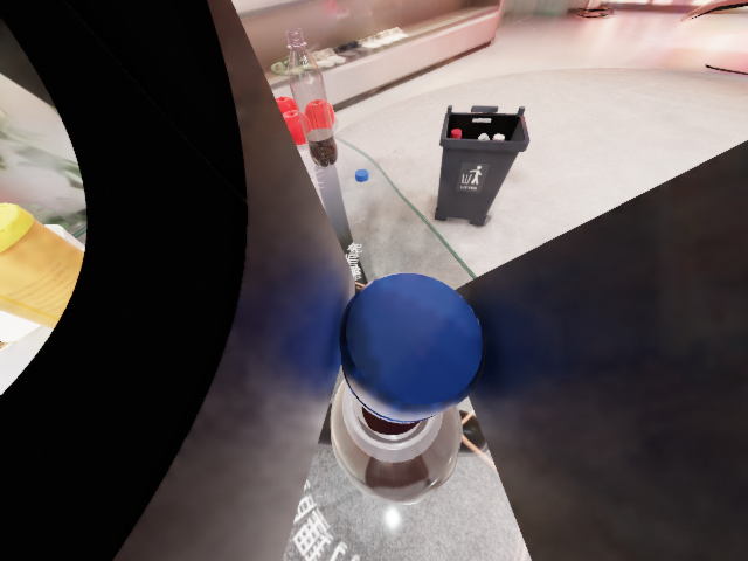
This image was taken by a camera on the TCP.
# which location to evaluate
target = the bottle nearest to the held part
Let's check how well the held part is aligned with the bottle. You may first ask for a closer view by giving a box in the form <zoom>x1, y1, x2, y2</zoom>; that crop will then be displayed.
<zoom>290, 290, 520, 520</zoom>
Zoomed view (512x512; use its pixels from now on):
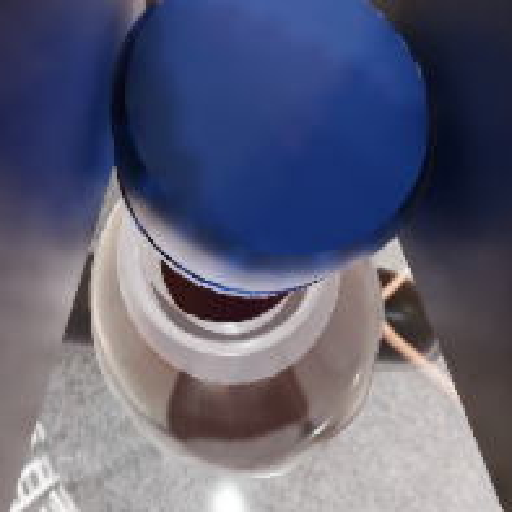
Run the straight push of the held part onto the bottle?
No. Tilt the held part's back end 7.9 deg to the left and 3.0 deg toward the top of the picture, pivoting on its bottom. Move the held part 3 mm to the left and 7 mm toward the bottom of the picture. Then slide it straight on.
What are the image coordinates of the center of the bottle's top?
(222, 219)
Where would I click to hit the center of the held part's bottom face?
(245, 147)
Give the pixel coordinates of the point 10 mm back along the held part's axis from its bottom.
(259, 120)
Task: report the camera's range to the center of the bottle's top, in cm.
7.3 cm
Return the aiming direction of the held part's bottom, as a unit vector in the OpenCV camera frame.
[-0.05, 0.54, 0.84]
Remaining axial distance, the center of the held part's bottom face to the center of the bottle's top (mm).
Can't tell exactly from nearly end-on: about 0 to 9 mm. A side view would help.
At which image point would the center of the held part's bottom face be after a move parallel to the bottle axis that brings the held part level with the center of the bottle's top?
(245, 163)
